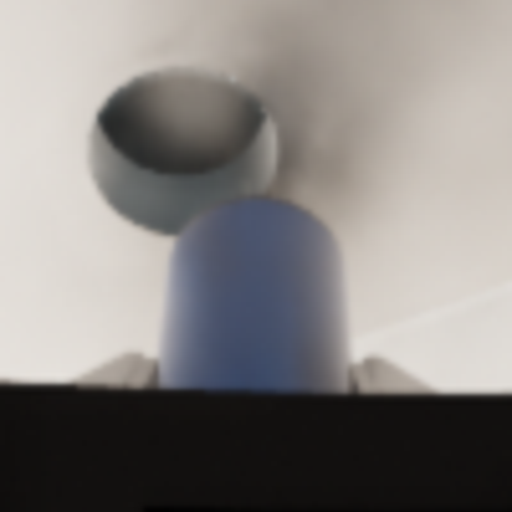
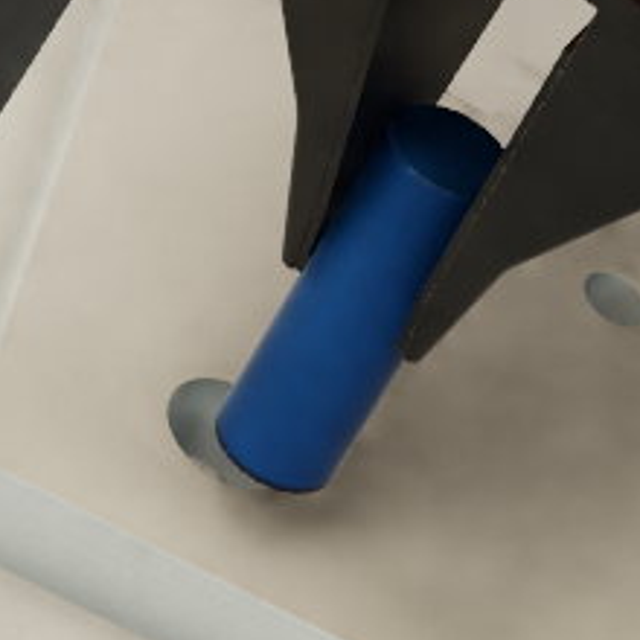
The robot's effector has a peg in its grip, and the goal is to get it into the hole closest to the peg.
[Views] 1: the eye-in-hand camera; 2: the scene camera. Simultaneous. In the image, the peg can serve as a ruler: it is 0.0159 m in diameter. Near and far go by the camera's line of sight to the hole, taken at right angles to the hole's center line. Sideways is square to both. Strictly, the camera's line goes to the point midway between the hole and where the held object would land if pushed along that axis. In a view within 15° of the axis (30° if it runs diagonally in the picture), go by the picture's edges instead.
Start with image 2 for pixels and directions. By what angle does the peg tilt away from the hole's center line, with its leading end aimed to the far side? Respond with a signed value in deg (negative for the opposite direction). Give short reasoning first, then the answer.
Leading end at x=274, y=446
50 mm back along its center line: x=451, y=151
If it were straight, that would be at x=468, y=173
The difference has a component of 8.2 px to the far side
At about 5.28 px/mm, that's 8.2 / 5.28 = 1.6 mm
Its tail end leans asin(1.6 / 50) = 2° that way, so its leading end points to the near side
Answer: -2
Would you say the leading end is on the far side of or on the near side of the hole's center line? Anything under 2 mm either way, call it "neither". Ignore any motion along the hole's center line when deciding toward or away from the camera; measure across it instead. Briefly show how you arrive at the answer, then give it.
Image 2: leading end at x=274, y=446, hole at x=232, y=432
Image 1: leading end at x=257, y=273, hole at x=183, y=153
Let g be the gap along the axis, d the offset away from image 2's camera, and s the offset to the right in image 2
s ≈ 5.1 mm
In image 2 it looks 1.5 mm out along the axis: 0.76 g + 0.65 d = 1.5
In image 1 it looks 11.2 mm out along the axis: 0.4 g - 0.91 d - 0.11 s = 11.2
Solving: g = 9.5 mm, d = -8.8 mm
Answer: Near side
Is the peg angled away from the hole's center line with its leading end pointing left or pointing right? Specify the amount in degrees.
3° right
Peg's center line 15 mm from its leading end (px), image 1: x=255, y=350
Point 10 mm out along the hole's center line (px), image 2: x=269, y=380
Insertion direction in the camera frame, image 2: [-0.48, 0.62, 0.62]
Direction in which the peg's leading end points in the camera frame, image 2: [-0.44, 0.67, 0.60]
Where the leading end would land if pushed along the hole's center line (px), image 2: x=239, y=495
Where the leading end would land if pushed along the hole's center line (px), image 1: x=252, y=229
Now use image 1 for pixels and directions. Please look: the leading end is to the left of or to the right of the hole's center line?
Right
